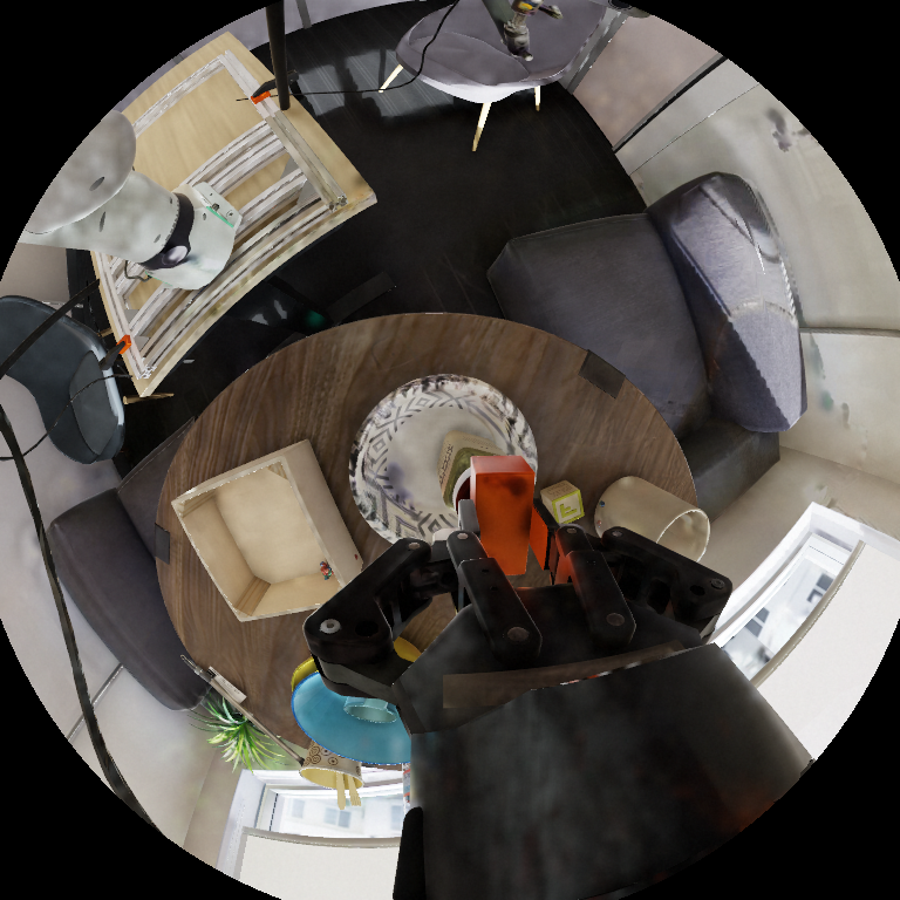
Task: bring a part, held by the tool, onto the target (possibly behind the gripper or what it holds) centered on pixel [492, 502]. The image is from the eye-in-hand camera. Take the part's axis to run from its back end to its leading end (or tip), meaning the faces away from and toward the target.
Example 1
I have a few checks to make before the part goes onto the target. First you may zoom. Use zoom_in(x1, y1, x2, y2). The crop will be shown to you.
zoom_in(430, 430, 590, 590)
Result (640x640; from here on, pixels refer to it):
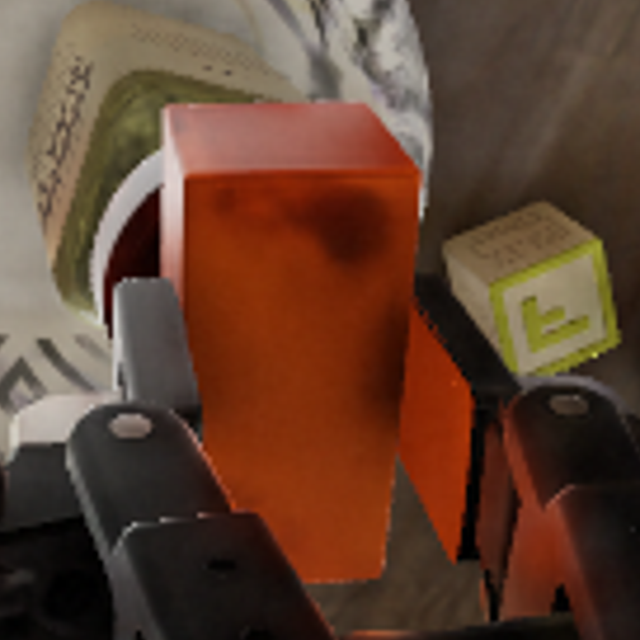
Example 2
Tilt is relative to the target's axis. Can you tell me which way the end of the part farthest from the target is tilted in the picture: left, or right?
Left
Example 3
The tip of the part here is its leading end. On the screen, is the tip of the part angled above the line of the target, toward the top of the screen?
Yes
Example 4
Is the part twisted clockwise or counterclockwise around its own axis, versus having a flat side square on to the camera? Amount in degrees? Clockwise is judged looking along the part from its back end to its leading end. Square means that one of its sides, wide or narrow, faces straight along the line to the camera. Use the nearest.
19.3° clockwise
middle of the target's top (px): (250,291)
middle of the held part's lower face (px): (259,299)
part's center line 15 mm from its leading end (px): (276,346)
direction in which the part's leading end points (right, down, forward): [-0.02, -0.27, 0.96]
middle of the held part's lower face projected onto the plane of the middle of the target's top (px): (255,291)
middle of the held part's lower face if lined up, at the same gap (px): (255,299)
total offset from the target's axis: 1 mm
